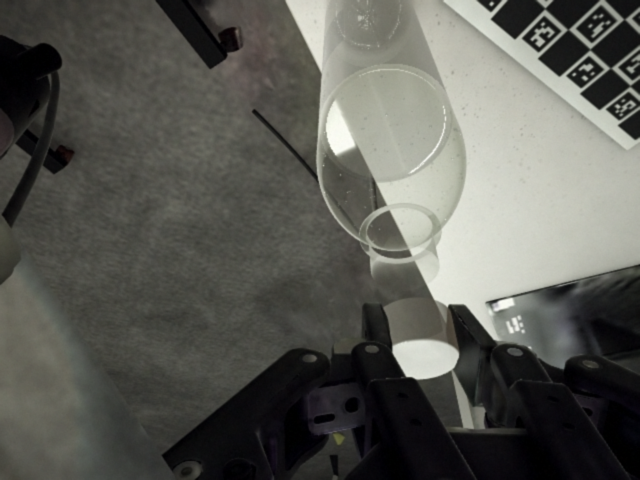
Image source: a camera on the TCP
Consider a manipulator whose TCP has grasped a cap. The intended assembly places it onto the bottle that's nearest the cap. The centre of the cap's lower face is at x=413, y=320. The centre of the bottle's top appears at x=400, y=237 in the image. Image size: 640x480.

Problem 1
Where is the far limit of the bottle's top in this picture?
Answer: x=404, y=264

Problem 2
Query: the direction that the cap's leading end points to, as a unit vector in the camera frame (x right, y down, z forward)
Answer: [0.03, -0.71, 0.70]

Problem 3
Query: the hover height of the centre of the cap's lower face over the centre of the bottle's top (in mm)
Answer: 26.9 mm

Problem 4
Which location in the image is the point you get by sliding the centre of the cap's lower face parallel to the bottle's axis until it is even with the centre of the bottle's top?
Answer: x=405, y=268

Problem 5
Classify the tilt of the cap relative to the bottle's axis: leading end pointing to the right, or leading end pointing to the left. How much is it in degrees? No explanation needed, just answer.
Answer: 0°

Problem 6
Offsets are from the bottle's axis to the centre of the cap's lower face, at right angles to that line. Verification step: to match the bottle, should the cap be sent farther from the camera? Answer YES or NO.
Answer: NO

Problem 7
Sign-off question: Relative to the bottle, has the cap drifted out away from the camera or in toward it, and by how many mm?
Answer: Out away from the camera, 19.6 mm
